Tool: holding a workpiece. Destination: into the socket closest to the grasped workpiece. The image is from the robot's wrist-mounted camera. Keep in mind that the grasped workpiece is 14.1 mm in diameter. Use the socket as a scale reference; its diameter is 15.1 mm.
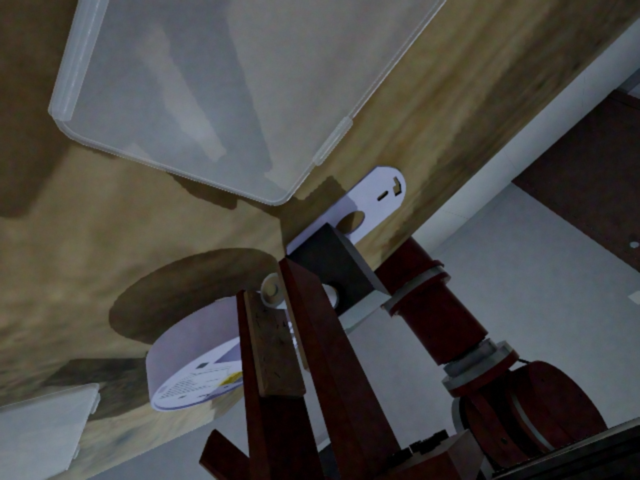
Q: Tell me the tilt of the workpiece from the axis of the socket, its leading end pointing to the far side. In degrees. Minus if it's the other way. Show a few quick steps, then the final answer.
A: If it were straight, the workpiece would be seen about 26° from end-on
It's seen about 27° from end-on
Its rear end leans 27 - 26 = 1° to the far side, so its leading end points to the near side
=> -1
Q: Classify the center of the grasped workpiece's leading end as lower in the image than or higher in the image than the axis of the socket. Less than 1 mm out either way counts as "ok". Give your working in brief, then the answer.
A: Leading end at x=328, y=298, socket at x=332, y=294
Gap along the axis ≈ 4.5 mm
Pushed straight in, it lands at x=331, y=299
Its miss has a component of 5.1 px toward the bottom of the picture
Scale that way ≈ 1.78 px/mm
Offset = 5.1 / 1.78 = 2.9 mm
=> lower
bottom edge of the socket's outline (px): x=329, y=307
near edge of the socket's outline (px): x=344, y=297
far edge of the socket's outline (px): x=321, y=291
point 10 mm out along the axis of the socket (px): x=325, y=292
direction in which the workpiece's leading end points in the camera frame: [0.48, 0.26, 0.84]
